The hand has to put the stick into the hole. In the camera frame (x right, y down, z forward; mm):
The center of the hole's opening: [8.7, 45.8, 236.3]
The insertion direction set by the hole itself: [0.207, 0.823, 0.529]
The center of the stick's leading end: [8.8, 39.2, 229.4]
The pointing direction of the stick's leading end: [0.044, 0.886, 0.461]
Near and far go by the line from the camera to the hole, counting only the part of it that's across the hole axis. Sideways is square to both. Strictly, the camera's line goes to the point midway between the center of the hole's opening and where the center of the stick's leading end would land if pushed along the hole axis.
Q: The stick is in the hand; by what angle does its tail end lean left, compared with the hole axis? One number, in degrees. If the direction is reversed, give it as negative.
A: -10
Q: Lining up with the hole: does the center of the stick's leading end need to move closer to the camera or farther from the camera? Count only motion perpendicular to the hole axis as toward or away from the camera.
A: farther
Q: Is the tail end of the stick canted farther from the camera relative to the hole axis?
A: yes
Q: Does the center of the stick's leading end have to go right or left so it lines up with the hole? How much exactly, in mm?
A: 2 mm left
